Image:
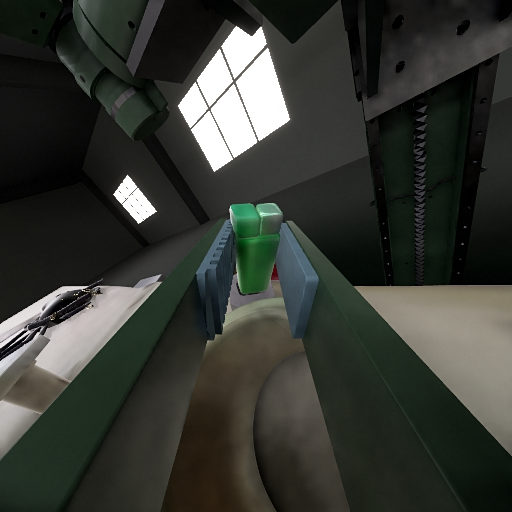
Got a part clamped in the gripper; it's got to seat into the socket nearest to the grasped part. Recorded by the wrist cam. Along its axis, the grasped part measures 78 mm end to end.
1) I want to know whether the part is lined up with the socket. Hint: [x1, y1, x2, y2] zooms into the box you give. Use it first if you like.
[170, 200, 310, 340]
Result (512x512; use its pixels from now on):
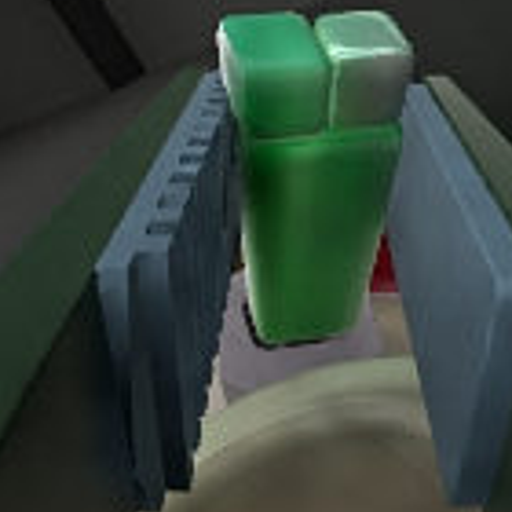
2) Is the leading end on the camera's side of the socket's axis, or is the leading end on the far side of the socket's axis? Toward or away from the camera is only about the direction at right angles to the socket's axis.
camera's side
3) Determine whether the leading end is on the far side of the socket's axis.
no
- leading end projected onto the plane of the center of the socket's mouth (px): [301, 345]
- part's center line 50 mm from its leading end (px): [317, 186]
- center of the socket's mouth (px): [296, 319]
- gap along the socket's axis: 15.4 mm
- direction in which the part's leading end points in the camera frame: [-0.06, 0.56, 0.83]
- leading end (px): [303, 320]
